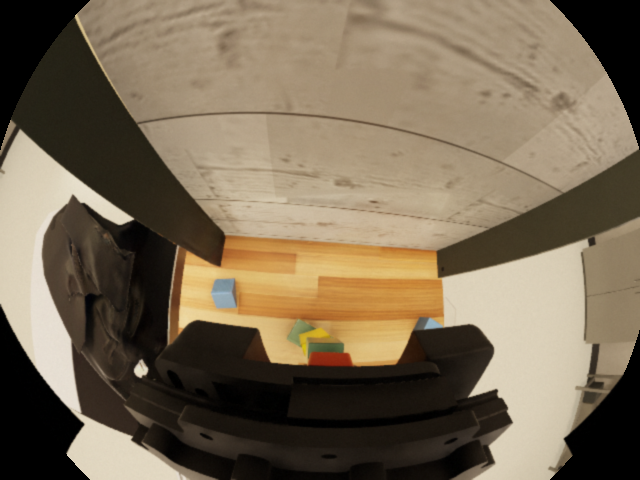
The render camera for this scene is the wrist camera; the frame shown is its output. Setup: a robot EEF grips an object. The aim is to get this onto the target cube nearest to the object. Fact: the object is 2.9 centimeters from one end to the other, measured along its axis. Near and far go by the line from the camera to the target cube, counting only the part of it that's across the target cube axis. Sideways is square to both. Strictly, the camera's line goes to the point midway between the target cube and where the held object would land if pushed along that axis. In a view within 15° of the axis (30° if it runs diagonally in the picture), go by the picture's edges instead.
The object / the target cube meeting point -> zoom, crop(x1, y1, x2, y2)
crop(280, 330, 380, 430)
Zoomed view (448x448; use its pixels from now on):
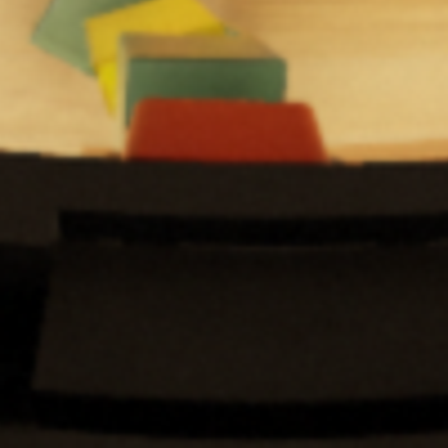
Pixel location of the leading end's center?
(221, 180)
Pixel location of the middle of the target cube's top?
(205, 135)
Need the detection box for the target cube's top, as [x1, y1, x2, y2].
[120, 56, 289, 208]
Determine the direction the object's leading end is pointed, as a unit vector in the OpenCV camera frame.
[0.04, 0.18, 0.98]
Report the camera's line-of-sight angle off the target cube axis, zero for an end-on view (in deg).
17.2°
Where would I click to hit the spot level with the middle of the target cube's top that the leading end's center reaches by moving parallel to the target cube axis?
(205, 151)
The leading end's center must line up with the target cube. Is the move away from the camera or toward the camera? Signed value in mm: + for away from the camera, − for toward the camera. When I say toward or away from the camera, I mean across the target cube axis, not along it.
-2.8
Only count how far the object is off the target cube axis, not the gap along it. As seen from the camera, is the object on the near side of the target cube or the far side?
far
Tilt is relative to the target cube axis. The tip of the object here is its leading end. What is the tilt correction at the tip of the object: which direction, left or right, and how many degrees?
Left, 9.9°
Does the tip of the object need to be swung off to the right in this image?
No.
